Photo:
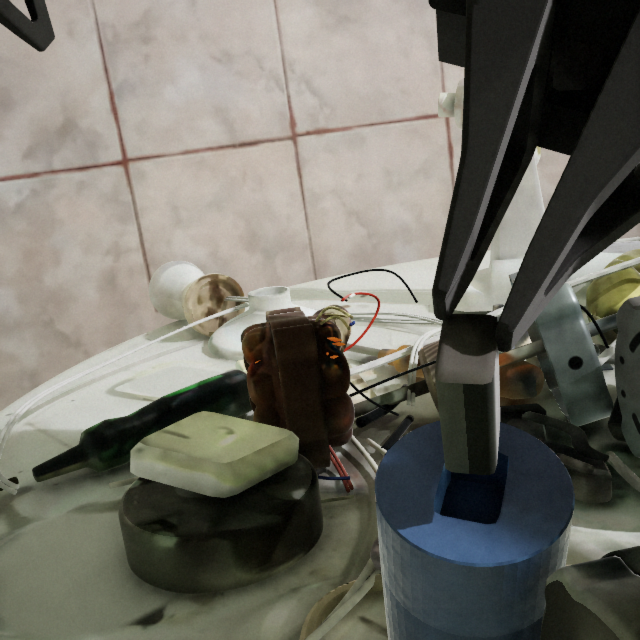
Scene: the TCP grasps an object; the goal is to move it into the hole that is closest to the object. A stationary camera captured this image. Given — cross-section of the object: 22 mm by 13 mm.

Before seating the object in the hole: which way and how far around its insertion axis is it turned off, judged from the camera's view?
counterclockwise 4.7°
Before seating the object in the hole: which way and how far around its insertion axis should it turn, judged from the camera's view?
clockwise 4.7°
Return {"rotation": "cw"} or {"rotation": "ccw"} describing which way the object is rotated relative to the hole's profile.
{"rotation": "ccw"}
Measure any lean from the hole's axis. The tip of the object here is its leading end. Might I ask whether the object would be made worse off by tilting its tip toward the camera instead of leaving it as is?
No
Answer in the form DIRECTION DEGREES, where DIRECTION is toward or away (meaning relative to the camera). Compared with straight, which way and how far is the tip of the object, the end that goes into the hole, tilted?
away 9.4
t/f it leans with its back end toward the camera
true
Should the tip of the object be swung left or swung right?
It should be swung left.
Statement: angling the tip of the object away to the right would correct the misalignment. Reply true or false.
false
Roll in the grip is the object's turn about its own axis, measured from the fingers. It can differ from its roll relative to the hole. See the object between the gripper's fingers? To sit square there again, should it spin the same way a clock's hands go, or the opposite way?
It should spin the same way as a clock's hands, by 16.4°.
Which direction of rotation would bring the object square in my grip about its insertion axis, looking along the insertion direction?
Clockwise
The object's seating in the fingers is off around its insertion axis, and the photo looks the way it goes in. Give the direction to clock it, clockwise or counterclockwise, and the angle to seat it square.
clockwise, 16.4°
